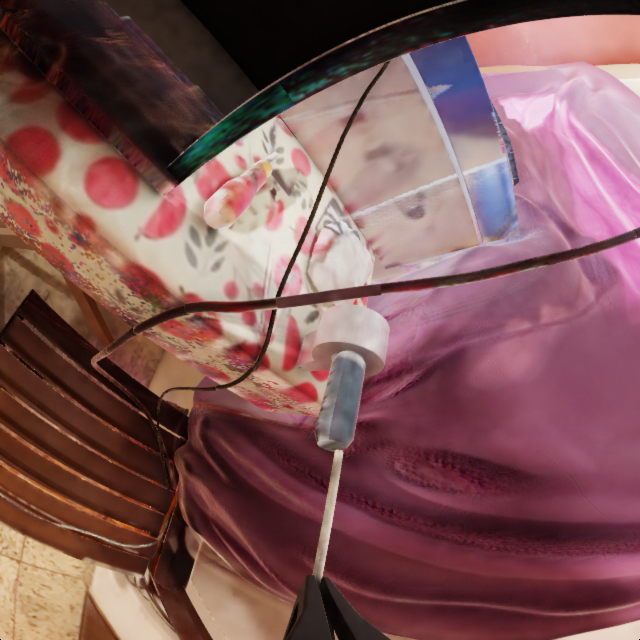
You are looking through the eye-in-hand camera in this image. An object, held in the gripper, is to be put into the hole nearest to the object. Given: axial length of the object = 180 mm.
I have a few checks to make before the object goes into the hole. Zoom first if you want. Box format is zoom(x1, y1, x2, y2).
zoom(260, 290, 430, 460)
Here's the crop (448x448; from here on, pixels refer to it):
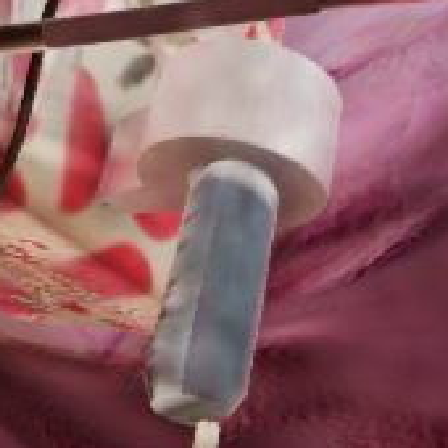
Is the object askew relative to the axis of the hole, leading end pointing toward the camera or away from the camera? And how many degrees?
Away, 12°
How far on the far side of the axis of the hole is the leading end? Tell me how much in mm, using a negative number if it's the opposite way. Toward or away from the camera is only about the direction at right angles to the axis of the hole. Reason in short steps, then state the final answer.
Leading end at (237, 180), hole at (229, 187)
Gap along the axis ≈ 2.9 mm
Pushed straight in, it lands at (239, 170)
Its miss has a component of 18.9 px toward the camera
Scale that way ≈ 1.77 px/mm
Offset = 18.9 / 1.77 = 10.7 mm
=> -10.7
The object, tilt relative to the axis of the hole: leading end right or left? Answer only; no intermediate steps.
Left
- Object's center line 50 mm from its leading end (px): (205, 357)
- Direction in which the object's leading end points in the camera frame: [0.19, -0.68, 0.71]
